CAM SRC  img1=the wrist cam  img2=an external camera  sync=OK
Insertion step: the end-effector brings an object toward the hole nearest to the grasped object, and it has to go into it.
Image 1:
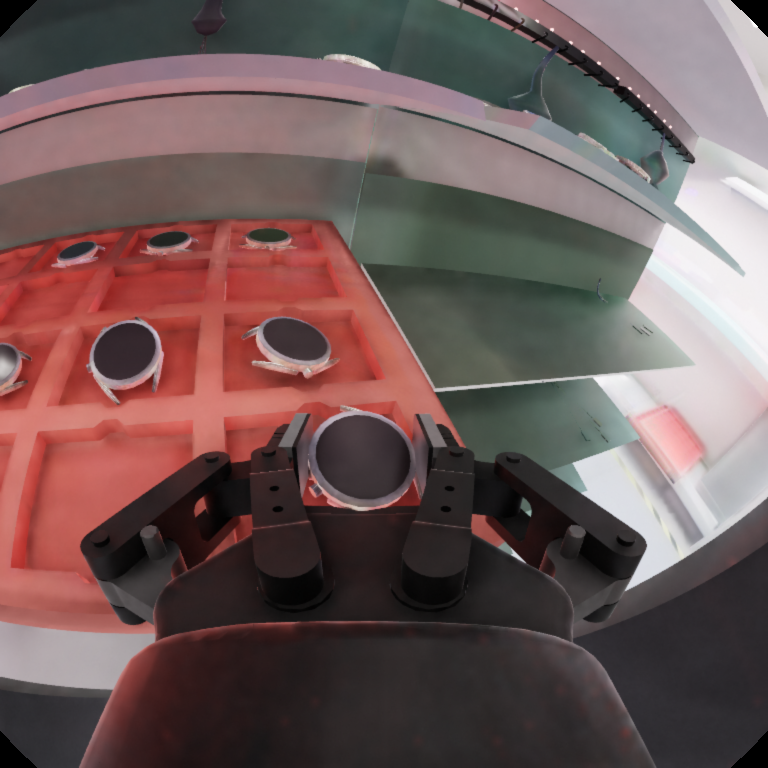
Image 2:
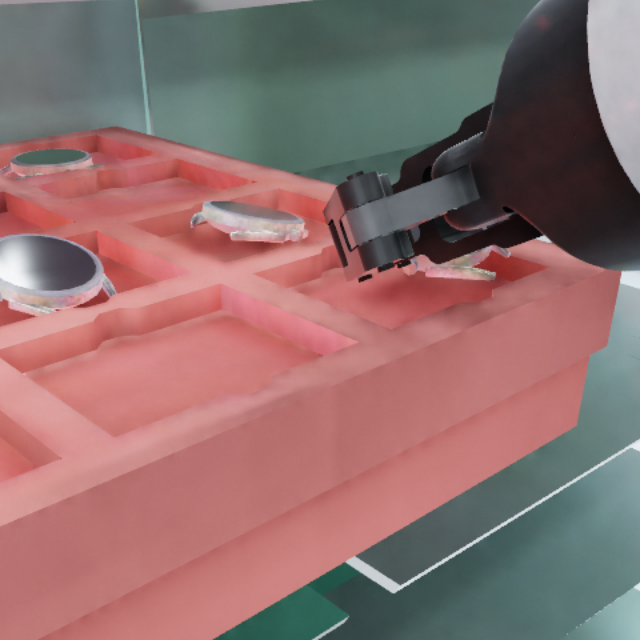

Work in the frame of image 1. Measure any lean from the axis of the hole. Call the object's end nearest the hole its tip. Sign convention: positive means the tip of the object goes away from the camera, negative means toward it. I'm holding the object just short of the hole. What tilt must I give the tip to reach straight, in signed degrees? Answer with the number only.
-6
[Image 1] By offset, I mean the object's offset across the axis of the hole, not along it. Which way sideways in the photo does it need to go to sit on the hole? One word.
left
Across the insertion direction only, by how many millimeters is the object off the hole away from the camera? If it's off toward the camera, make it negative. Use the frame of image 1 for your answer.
+3 mm
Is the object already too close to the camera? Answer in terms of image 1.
No
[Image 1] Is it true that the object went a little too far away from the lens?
Yes
